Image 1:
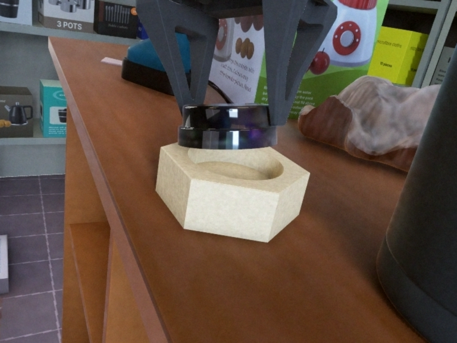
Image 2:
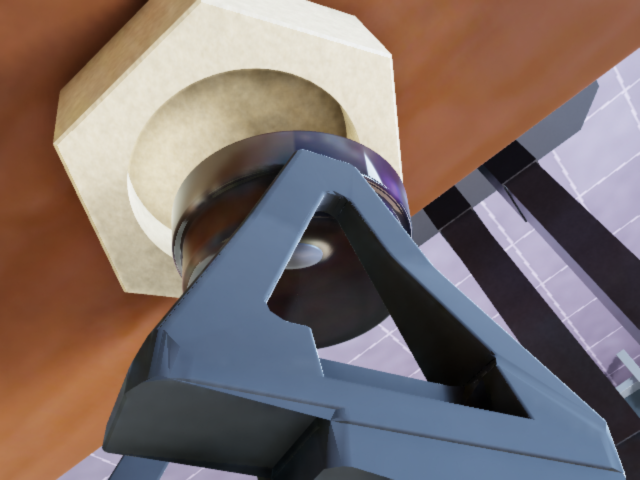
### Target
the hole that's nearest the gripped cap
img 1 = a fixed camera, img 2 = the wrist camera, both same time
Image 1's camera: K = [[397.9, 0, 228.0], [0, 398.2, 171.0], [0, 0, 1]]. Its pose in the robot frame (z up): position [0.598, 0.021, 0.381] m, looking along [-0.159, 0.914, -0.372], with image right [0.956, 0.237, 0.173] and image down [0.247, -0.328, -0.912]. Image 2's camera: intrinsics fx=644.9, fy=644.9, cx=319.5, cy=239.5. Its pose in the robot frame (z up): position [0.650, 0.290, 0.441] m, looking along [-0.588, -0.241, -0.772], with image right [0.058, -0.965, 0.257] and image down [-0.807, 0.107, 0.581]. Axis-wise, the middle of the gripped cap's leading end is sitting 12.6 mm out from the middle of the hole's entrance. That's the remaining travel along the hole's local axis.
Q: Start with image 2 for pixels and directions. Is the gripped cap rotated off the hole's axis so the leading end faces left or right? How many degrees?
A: 12° right

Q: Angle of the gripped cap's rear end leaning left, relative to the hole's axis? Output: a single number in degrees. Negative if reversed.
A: +12

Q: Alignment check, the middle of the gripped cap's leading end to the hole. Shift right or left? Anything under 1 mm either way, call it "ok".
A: left

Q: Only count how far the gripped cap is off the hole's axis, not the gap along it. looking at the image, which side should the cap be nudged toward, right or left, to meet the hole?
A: left

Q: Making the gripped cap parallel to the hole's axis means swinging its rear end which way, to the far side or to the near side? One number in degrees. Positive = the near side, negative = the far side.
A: +9

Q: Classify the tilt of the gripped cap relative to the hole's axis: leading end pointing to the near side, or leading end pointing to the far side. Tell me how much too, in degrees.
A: 9° to the near side

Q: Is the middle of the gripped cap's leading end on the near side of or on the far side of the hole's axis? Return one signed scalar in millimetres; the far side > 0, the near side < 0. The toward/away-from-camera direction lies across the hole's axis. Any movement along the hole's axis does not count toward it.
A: +8

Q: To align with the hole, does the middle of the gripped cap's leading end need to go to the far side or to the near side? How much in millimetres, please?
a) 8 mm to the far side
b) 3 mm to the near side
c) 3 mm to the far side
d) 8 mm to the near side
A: d
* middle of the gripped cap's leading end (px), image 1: [227, 142]
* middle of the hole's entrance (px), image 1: [236, 159]
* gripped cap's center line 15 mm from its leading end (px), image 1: [227, 118]
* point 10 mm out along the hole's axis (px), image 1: [238, 145]
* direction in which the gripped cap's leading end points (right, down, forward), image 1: [0.00, 0.98, 0.19]
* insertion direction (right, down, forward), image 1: [-0.17, 0.91, 0.37]
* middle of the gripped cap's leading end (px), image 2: [291, 222]
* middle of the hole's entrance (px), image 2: [249, 181]
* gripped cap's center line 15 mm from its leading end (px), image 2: [295, 266]
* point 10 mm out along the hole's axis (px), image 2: [256, 201]
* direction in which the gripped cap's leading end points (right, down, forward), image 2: [-0.10, -0.75, 0.65]
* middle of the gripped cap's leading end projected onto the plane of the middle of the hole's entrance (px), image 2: [281, 197]
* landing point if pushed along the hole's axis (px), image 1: [224, 161]

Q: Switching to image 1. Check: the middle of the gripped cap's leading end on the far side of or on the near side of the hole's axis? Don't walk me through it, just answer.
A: near side

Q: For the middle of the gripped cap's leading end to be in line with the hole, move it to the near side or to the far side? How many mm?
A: 8 mm to the far side

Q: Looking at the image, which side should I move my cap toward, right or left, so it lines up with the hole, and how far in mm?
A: Right, 7 mm

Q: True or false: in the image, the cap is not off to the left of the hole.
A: False
